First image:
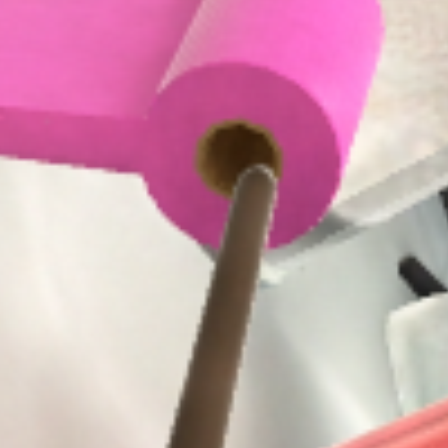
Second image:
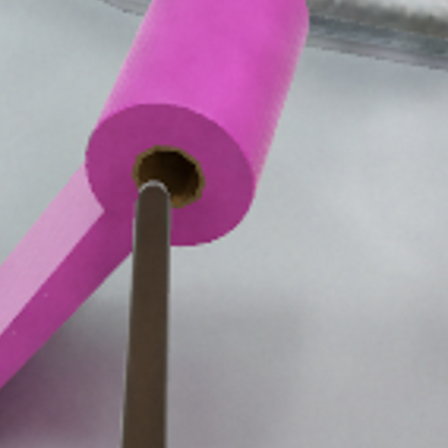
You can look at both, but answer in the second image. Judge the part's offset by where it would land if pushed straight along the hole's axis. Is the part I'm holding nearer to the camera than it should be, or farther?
It's nearer than it should be.
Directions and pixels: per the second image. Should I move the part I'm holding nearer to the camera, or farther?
I should move it farther.
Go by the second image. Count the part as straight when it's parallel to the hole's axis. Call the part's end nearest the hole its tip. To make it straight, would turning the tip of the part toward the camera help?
No
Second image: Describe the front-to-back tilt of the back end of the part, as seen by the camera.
Leaning away from the camera
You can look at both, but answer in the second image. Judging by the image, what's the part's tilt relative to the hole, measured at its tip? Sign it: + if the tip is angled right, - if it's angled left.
-13°
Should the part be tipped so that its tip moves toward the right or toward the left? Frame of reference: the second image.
Its tip should move toward the right.
